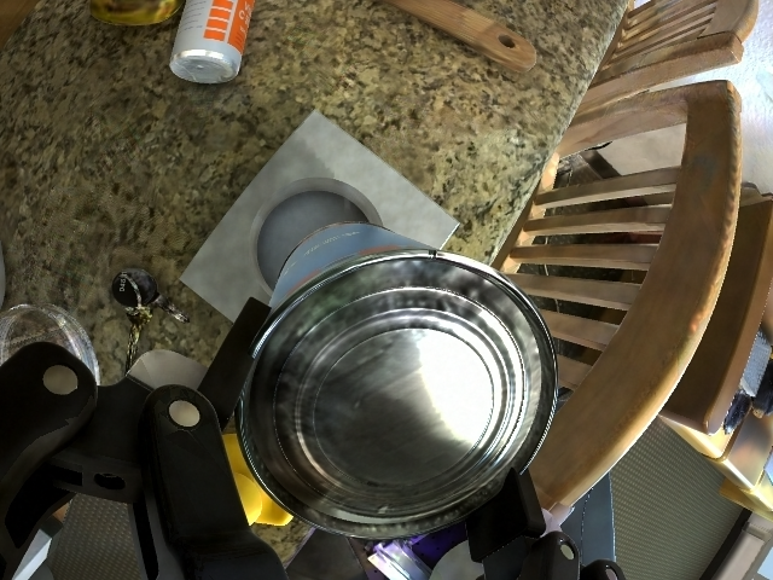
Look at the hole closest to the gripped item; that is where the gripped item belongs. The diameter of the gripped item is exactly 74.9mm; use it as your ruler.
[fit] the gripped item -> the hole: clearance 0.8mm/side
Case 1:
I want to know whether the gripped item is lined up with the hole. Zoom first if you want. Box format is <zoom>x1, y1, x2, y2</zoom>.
<zoom>180, 80, 530, 430</zoom>
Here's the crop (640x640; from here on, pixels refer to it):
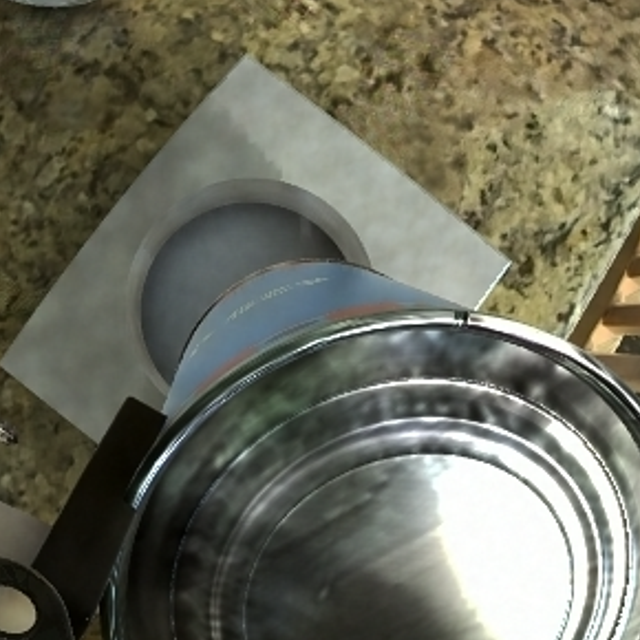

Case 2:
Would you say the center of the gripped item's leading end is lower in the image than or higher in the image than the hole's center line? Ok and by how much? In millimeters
lower, 28.9 mm

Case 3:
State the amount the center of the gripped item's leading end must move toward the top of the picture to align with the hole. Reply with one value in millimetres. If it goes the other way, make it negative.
28.9

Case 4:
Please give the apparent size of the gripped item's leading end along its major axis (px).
284 px

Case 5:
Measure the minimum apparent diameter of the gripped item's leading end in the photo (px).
273 px

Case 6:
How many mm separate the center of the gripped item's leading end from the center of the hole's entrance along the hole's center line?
Hard to tell when looking along the axis: about 24 to 47 mm. A side view would settle it.

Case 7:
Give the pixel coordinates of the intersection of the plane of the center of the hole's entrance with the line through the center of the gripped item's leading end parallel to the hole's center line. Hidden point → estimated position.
(306, 397)

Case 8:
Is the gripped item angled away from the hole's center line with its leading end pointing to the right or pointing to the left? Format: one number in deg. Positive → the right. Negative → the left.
0

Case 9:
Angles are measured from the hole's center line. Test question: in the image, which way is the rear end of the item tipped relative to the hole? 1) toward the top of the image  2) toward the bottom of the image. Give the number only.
2

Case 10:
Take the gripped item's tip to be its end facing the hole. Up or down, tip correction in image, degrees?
Down 11°

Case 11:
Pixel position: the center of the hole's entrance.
(251, 301)

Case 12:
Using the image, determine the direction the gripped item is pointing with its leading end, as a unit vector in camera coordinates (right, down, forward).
[-0.19, -0.21, 0.96]

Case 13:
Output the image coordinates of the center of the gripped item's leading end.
(317, 402)

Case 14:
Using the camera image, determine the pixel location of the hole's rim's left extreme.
(125, 302)

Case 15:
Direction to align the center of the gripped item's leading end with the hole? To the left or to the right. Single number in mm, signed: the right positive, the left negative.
-16.6

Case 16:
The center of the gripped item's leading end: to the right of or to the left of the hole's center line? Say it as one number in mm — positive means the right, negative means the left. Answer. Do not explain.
16.6

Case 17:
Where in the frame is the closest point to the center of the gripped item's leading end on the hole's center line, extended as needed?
(253, 291)
